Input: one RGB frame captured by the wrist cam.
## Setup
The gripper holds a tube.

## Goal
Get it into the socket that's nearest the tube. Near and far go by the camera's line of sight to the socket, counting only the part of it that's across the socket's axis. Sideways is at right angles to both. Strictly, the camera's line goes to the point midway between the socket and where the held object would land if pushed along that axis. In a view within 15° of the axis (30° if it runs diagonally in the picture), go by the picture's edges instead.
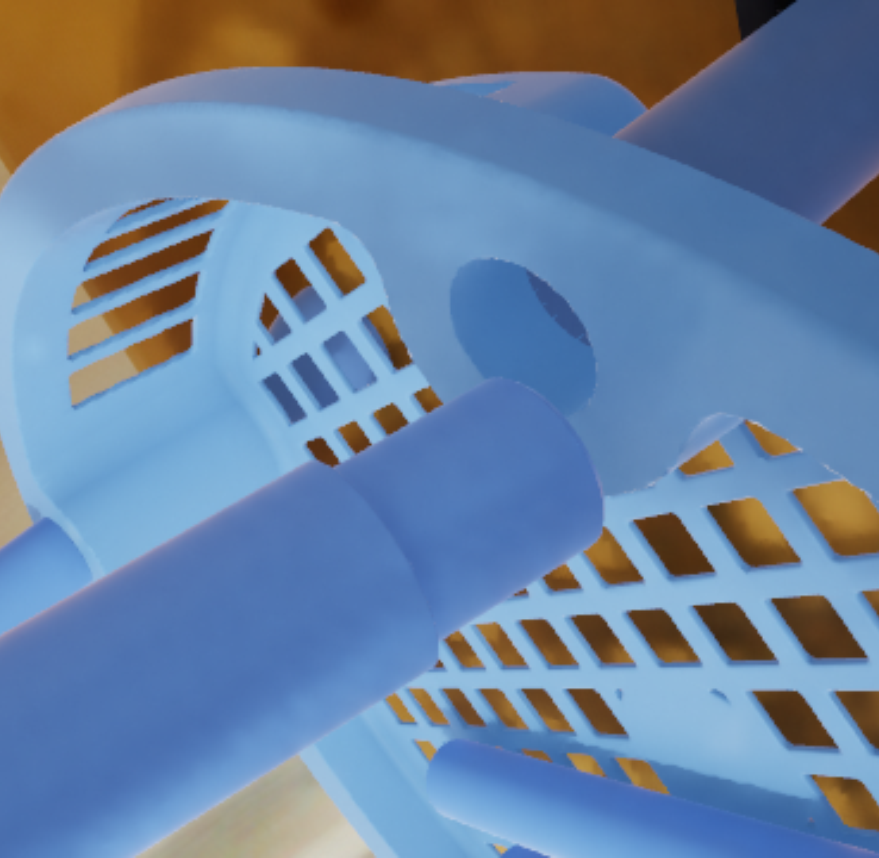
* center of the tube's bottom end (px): (544, 458)
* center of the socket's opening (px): (519, 339)
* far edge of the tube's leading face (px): (511, 482)
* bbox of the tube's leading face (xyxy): [482, 372, 612, 542]
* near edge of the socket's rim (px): (562, 298)
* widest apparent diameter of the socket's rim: 184 px
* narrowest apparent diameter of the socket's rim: 110 px
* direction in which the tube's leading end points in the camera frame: [0.85, -0.47, 0.24]
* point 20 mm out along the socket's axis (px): (383, 448)
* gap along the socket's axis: 11.0 mm
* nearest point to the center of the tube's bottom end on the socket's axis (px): (446, 397)
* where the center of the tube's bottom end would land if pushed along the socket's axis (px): (617, 394)
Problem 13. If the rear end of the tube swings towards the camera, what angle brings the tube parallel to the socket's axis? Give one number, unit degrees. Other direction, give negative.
7
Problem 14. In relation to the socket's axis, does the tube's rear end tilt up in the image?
yes
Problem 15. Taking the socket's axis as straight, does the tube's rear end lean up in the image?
yes
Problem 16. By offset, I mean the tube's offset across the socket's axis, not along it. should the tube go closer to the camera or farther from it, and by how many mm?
farther from the camera, 6.0 mm
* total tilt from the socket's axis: 11°
